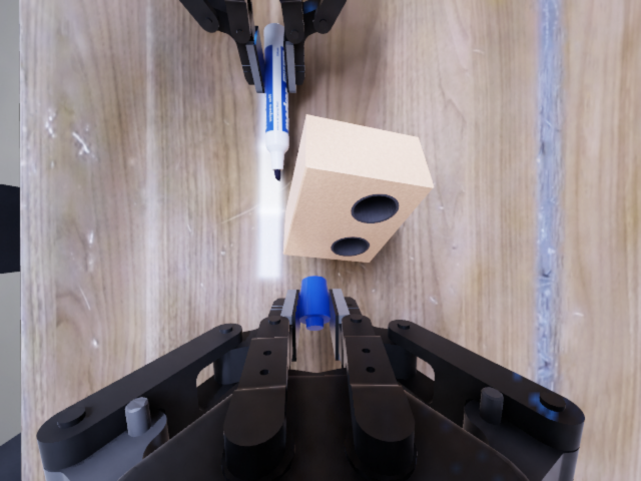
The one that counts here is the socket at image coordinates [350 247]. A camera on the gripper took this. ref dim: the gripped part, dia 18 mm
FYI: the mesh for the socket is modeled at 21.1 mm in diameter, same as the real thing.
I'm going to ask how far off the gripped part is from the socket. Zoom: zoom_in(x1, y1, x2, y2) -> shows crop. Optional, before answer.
zoom_in(220, 230, 380, 390)
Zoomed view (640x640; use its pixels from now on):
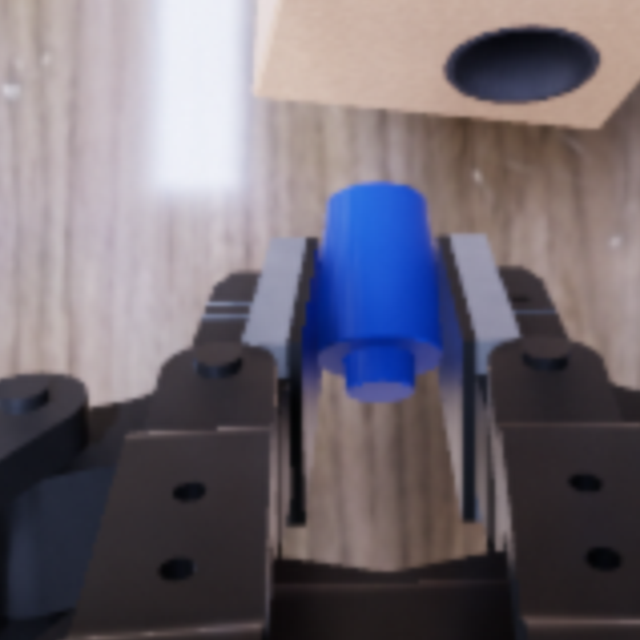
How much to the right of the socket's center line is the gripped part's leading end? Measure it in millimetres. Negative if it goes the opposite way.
-23
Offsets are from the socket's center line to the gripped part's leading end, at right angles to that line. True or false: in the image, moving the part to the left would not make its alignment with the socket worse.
False
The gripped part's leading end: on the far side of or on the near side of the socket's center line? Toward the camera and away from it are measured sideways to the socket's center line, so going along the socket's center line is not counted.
far side
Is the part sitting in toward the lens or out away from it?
out
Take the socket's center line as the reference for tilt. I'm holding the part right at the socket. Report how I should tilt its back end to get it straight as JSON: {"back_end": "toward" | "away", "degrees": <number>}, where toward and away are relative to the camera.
{"back_end": "away", "degrees": 3.8}
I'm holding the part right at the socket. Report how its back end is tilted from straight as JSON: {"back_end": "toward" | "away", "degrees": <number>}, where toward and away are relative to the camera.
{"back_end": "toward", "degrees": 3.8}
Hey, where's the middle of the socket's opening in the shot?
(521, 67)
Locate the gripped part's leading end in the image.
(377, 204)
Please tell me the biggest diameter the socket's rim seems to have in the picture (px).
138 px
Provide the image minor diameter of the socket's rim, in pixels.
68 px
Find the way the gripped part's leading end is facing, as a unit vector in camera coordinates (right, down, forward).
[-0.03, -0.82, 0.58]
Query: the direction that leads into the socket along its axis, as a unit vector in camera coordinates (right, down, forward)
[-0.02, -0.85, 0.52]
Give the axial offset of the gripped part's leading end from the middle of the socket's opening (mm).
19 mm
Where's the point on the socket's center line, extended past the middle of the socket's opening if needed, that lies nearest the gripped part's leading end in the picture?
(531, 178)
